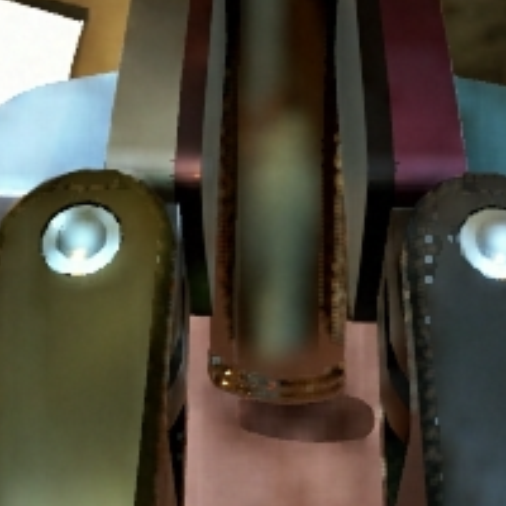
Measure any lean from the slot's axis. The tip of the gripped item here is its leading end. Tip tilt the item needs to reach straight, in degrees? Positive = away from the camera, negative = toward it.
-11°
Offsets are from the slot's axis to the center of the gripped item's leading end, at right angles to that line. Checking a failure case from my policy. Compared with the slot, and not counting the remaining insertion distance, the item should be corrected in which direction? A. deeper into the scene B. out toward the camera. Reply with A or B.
A
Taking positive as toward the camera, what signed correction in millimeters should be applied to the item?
-2.3 mm
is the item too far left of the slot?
yes
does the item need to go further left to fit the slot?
no
